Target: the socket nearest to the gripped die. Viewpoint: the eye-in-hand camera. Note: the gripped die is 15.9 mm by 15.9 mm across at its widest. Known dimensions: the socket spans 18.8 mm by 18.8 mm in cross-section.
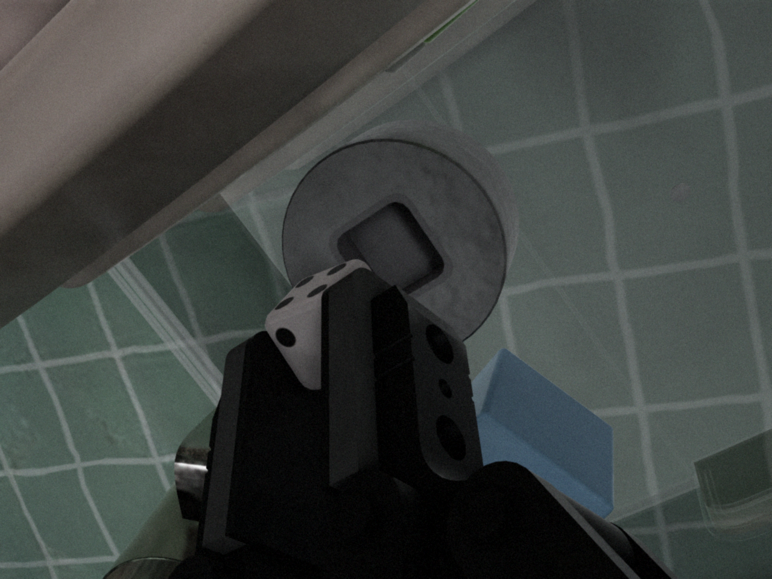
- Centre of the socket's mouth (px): (389, 255)
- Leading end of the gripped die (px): (353, 301)
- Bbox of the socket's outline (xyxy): [331, 196, 450, 311]
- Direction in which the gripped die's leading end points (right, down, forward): [0.38, -0.49, 0.79]
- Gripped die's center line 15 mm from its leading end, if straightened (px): (327, 334)
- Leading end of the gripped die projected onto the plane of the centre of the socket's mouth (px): (395, 249)
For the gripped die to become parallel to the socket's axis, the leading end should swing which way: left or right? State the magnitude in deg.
Left, 7.8°
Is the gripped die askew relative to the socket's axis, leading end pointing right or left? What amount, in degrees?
Right, 7.8°
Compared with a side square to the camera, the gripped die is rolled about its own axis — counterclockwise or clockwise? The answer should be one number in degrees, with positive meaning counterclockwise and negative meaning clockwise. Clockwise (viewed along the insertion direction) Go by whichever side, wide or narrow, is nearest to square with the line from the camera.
-25.0
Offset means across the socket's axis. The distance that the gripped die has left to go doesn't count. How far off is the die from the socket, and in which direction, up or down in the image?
2 mm up
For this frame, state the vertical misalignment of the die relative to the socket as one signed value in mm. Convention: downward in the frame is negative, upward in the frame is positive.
+2 mm
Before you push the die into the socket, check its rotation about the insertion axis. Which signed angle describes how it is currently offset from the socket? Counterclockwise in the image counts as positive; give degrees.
-7.3°
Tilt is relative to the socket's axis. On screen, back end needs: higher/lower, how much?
Higher, 10.2°
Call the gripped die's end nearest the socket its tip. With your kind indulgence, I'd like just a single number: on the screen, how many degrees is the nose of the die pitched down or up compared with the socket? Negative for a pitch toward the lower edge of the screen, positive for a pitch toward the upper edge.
+10.2°
